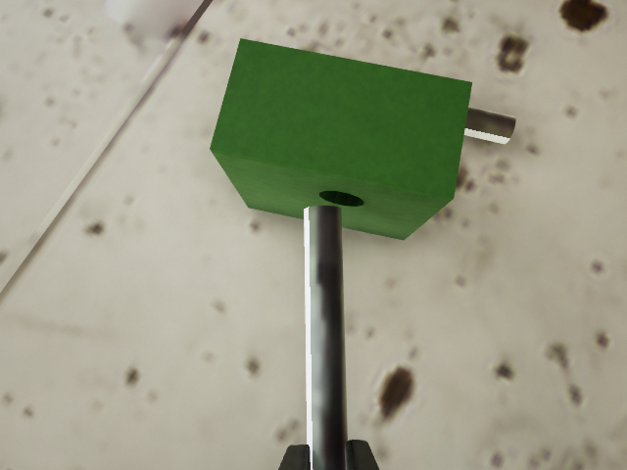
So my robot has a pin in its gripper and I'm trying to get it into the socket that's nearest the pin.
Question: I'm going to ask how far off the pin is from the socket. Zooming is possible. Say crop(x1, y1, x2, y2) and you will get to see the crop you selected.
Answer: crop(210, 170, 440, 400)
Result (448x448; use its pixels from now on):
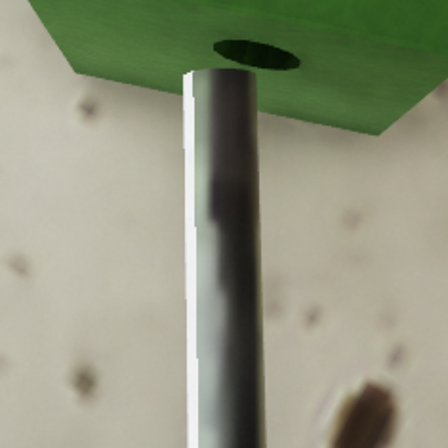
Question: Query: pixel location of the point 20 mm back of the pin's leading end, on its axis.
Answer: [223, 239]
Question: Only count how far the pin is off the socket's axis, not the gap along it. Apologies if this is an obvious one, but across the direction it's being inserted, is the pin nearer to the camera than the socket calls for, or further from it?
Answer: nearer
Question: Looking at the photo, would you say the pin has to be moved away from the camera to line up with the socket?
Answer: Yes
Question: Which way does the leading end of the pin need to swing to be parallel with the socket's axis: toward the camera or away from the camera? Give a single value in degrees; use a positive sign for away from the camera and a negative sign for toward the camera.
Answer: 1
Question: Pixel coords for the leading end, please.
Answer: [219, 76]
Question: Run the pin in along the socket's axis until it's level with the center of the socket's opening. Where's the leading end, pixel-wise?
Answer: [228, 39]
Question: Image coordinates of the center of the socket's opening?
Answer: [256, 55]
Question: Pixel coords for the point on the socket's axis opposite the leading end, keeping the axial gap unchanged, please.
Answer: [249, 91]
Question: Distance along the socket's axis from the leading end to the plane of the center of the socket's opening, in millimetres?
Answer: 4.9 mm
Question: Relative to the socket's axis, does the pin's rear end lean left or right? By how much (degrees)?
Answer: 13° right
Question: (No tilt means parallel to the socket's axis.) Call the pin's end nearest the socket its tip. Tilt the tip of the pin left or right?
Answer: Right
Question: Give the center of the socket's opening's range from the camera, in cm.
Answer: 10.6 cm
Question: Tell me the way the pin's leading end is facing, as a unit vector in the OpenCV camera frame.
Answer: [-0.02, -0.99, 0.17]
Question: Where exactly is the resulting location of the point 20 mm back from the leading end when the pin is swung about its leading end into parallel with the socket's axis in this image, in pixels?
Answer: [185, 235]
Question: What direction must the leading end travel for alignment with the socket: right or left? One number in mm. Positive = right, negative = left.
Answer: 4.0
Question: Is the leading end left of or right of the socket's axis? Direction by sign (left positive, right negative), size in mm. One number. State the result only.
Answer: 4.0
